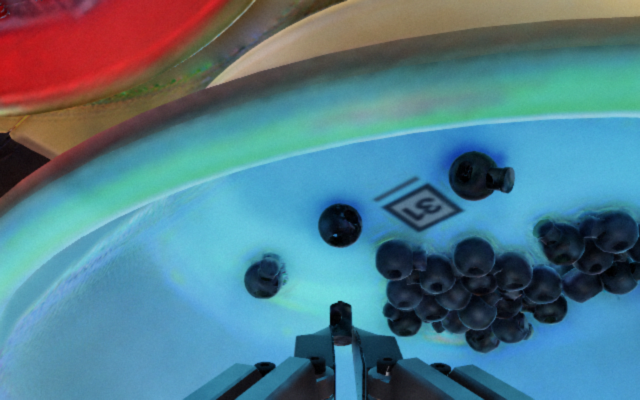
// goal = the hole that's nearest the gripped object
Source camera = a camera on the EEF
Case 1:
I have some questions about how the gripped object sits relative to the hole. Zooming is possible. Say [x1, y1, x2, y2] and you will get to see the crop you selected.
[240, 180, 430, 370]
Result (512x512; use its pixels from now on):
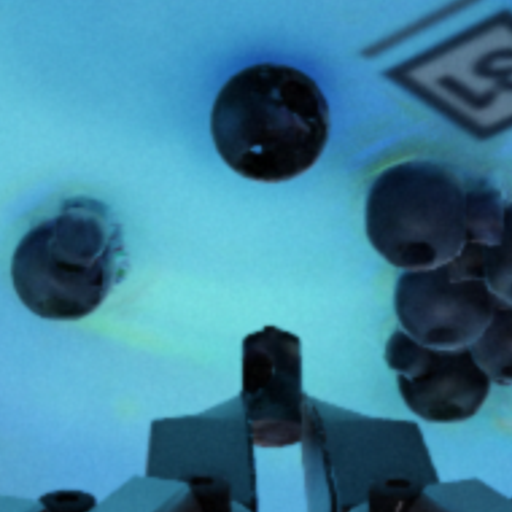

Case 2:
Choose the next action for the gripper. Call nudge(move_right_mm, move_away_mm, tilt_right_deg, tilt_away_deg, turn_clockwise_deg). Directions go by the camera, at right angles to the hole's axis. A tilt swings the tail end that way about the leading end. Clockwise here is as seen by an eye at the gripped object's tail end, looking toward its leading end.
nudge(0.3, -0.1, 0, 0, 0)

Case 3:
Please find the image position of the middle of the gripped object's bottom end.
[270, 329]

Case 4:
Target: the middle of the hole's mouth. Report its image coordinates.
[270, 161]

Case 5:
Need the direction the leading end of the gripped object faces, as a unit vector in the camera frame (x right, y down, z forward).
[0.00, -0.80, 0.59]

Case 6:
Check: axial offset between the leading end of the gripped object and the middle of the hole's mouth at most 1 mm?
No

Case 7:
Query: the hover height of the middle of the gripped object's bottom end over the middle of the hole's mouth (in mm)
27.6 mm

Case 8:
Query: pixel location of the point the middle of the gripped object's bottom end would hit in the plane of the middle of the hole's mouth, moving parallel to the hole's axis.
[268, 162]
